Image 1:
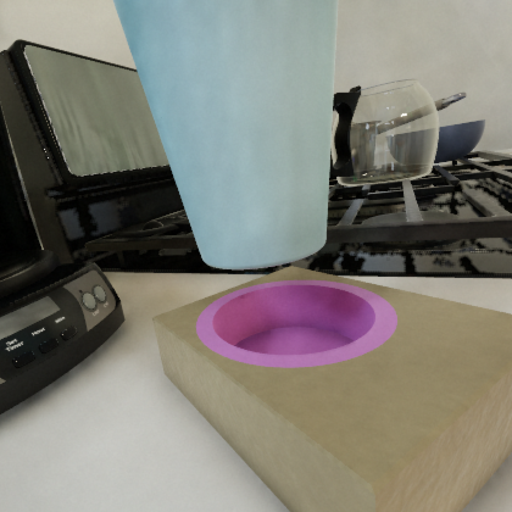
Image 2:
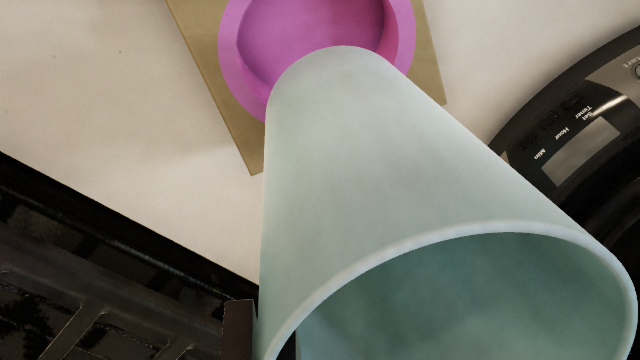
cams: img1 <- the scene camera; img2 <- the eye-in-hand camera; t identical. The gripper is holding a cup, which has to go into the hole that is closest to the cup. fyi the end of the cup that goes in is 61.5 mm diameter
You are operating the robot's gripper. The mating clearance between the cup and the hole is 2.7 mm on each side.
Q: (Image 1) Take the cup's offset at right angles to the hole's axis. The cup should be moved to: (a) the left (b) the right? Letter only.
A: b

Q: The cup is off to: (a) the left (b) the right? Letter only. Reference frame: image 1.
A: a

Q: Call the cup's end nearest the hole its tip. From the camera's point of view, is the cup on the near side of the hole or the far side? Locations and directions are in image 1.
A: The far side.

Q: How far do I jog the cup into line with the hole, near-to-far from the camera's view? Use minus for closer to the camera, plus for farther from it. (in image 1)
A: -13.8 mm

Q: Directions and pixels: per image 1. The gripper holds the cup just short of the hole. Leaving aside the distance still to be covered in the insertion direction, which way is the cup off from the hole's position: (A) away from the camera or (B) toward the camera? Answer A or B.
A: A

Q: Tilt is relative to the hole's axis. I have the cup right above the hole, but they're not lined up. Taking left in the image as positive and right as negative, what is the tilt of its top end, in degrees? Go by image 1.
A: 2°
